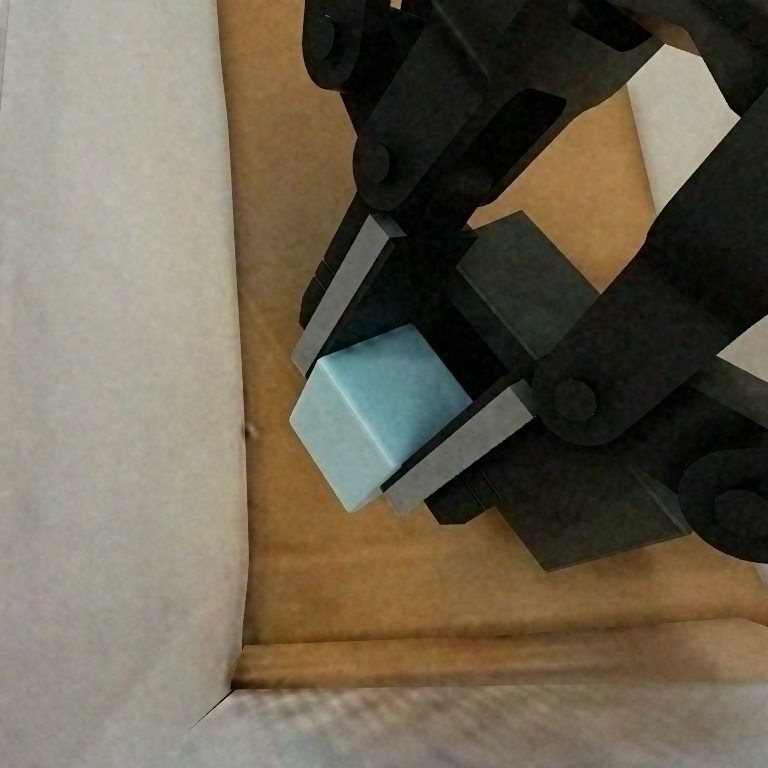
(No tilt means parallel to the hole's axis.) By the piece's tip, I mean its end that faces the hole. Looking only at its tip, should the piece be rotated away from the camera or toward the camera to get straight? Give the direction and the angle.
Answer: Toward the camera, 7°

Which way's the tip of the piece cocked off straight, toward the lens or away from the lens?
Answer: Away

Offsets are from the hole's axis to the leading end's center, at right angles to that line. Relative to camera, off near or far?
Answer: Far

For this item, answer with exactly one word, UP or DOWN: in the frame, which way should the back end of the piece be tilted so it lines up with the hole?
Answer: DOWN

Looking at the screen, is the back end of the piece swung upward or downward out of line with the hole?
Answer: upward
